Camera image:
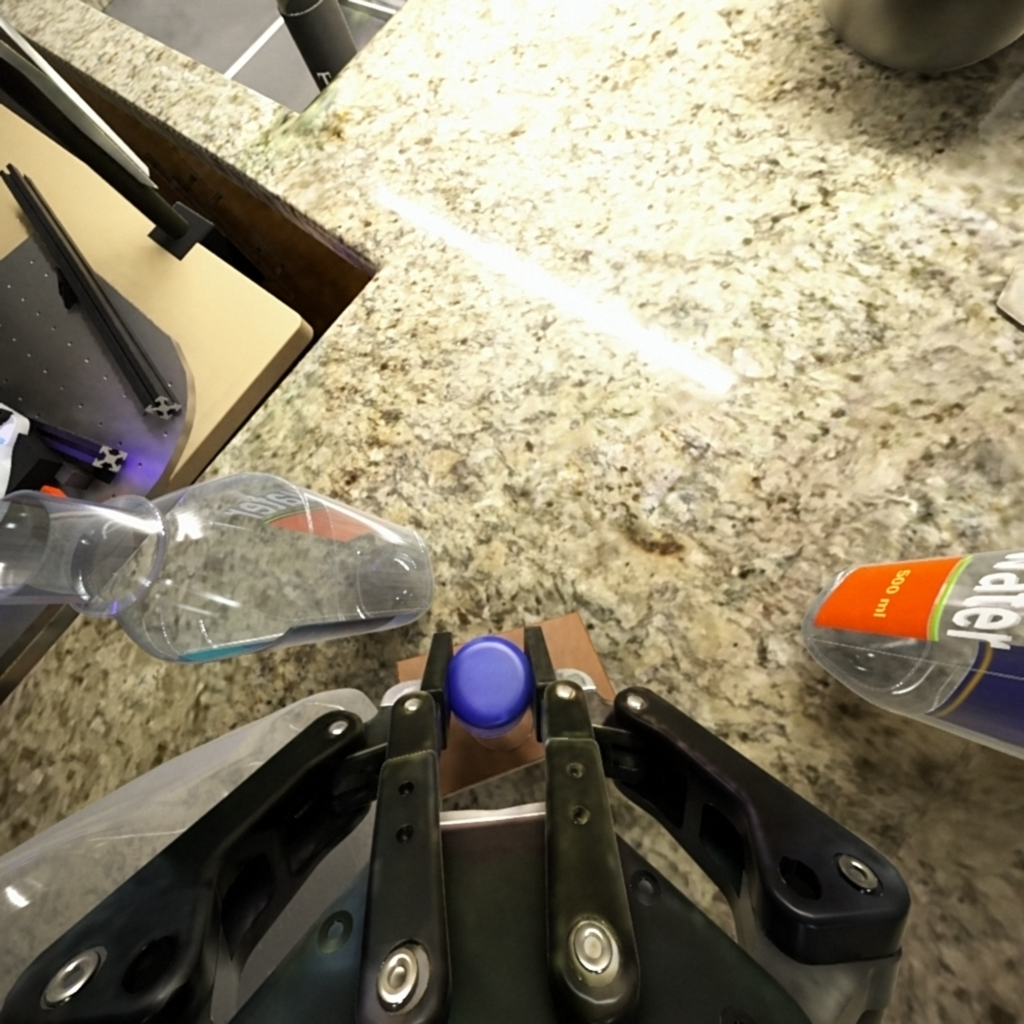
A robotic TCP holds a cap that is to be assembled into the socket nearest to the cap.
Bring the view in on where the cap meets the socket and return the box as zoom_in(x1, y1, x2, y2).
zoom_in(420, 630, 580, 790)
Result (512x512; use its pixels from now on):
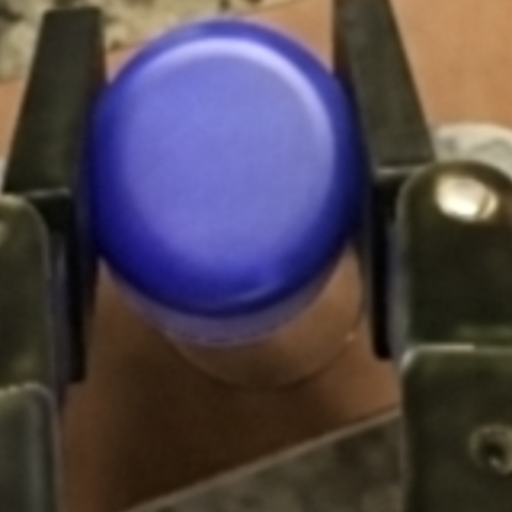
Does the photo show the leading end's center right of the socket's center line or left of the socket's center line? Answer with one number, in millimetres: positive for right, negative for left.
-7
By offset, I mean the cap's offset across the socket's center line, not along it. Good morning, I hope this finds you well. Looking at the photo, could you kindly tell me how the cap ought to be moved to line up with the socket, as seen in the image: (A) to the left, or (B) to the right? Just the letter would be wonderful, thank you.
B
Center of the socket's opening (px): [260, 251]
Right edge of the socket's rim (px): [374, 254]
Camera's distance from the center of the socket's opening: 19.2 cm
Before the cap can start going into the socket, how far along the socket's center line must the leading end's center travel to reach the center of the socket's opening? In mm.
Can't tell exactly when looking along the axis: probably 23 to 43 mm. A look from the side would settle it.
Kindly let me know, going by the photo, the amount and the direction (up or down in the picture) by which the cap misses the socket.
Down, 1 mm
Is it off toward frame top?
No
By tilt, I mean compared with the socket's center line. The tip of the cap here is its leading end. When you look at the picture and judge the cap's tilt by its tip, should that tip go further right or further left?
The tip should go further left.
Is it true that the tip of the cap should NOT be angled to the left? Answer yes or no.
no
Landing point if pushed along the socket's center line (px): [214, 256]
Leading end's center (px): [224, 196]
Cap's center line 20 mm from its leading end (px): [222, 156]
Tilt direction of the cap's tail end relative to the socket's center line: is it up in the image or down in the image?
Down
